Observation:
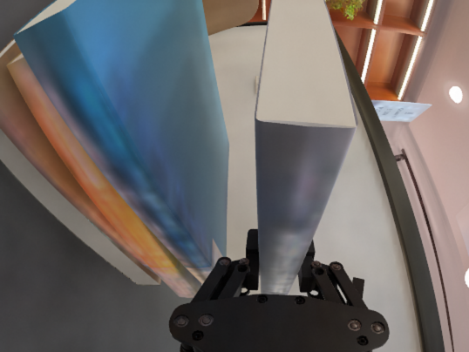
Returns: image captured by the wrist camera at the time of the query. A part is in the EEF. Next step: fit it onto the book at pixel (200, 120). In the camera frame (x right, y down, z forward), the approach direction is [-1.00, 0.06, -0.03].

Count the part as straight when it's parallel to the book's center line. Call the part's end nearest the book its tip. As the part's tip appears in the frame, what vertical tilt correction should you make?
Tip tilted down

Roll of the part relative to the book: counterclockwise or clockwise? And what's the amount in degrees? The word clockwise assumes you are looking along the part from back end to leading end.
1° counterclockwise

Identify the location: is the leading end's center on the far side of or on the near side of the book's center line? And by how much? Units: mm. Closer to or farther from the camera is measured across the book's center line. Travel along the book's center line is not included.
Can't tell exactly from this view: probably between 2.0 mm to the far side and 15.0 mm to the far side. I'd look again from closer, or from another side.

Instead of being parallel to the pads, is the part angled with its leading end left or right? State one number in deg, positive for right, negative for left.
-90

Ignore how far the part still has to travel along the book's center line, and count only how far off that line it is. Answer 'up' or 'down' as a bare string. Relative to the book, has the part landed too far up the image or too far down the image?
down

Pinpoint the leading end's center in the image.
(266, 153)

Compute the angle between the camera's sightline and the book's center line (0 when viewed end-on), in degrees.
77

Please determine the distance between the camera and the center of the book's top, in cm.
19.6 cm

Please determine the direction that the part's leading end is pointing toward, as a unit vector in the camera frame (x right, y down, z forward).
[-1.00, -0.05, -0.03]

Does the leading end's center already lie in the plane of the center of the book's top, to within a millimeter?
no

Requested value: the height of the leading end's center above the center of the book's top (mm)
43.2

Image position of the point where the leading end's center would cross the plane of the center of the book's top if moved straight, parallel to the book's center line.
(205, 158)

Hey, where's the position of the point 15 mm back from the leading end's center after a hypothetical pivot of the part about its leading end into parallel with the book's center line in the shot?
(288, 152)
